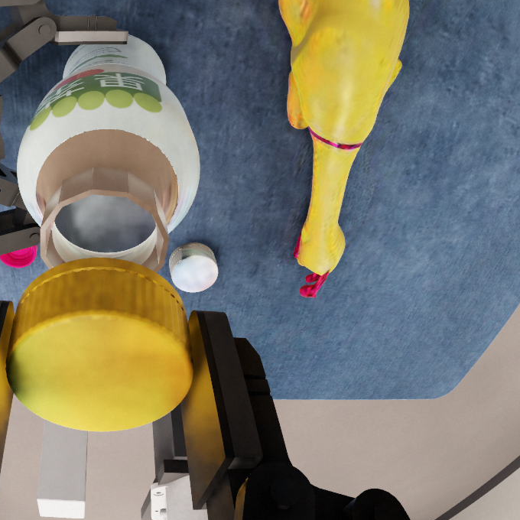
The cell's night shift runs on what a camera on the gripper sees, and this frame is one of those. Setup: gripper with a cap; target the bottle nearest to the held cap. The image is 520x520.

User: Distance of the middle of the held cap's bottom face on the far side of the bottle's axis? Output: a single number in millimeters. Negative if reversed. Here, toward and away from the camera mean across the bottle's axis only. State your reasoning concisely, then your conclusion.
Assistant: Leading end at (100, 326), bottle at (103, 247)
Gap along the axis ≈ 22.7 mm
Pushed straight on, it lands at (102, 266)
Its miss has a component of 19.8 px further from the camera
Scale that way ≈ 3.09 px/mm
Offset = 19.8 / 3.09 = 6.4 mm
Answer: 6.4
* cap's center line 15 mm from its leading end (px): (99, 377)
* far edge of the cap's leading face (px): (99, 379)
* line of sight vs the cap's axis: 44°
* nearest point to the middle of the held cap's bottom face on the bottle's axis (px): (102, 305)
